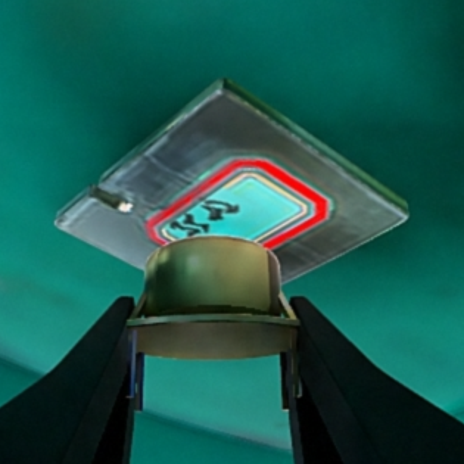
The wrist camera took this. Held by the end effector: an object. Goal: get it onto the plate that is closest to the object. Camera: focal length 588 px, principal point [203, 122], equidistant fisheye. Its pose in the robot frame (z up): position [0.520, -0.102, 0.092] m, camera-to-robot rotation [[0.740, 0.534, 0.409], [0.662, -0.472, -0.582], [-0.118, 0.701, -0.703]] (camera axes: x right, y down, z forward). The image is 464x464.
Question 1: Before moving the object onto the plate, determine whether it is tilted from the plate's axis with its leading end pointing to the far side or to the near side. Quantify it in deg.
8° to the near side
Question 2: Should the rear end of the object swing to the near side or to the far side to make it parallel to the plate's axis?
Near side
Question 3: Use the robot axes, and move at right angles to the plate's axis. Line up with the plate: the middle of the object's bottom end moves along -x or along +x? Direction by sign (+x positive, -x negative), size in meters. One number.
0.001
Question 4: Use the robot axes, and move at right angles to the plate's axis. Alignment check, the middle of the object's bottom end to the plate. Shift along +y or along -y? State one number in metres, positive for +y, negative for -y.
0.001
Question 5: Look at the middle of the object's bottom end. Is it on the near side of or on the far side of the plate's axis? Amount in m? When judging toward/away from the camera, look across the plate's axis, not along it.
0.000 m
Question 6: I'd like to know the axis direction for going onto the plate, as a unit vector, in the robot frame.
[0.00, 0.00, -1.00]
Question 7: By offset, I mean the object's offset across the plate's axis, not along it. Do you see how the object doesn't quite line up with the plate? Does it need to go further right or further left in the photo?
It needs to go further right.
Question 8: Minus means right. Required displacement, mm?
-1 mm
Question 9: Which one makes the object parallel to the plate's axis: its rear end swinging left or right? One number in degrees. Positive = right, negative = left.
-7
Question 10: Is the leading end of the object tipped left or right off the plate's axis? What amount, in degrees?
7° left
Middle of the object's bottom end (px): [211, 258]
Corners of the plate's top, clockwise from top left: [51, 227], [210, 79], [414, 216], [227, 312]
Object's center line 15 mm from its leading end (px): [212, 330]
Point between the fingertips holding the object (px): [211, 319]
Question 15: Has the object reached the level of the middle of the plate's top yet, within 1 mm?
No
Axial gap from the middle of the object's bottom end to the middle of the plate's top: 0.008 m
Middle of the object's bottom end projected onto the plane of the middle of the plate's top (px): [216, 225]
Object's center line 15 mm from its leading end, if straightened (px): [202, 326]
